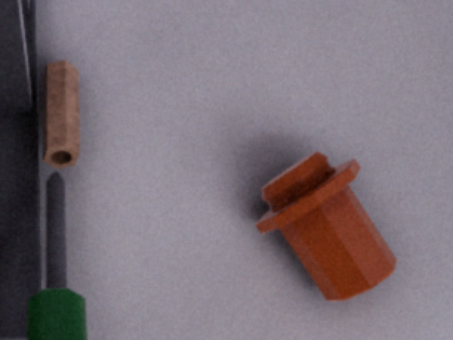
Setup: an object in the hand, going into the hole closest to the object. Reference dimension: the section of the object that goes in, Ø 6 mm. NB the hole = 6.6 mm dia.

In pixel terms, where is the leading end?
(55,174)
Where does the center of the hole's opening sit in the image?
(61,157)
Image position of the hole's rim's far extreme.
(61,163)
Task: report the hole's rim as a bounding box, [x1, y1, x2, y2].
[51, 151, 71, 163]
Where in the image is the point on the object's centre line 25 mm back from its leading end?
(56,234)
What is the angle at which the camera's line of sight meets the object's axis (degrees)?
44.3°
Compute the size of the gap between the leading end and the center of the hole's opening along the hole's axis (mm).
5 mm
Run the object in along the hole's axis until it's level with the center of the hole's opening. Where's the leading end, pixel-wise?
(55,161)
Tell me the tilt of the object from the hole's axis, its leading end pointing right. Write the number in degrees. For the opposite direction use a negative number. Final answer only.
-0.2
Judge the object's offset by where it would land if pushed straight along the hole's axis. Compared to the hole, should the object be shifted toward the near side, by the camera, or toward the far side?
Toward the near side, 2 mm.
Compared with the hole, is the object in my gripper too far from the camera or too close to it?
It's too far from the camera.
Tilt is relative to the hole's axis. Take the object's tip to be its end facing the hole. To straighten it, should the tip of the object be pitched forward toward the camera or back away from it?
The tip should be pitched forward toward the camera.
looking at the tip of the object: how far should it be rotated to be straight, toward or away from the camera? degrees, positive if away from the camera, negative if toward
-10.6°
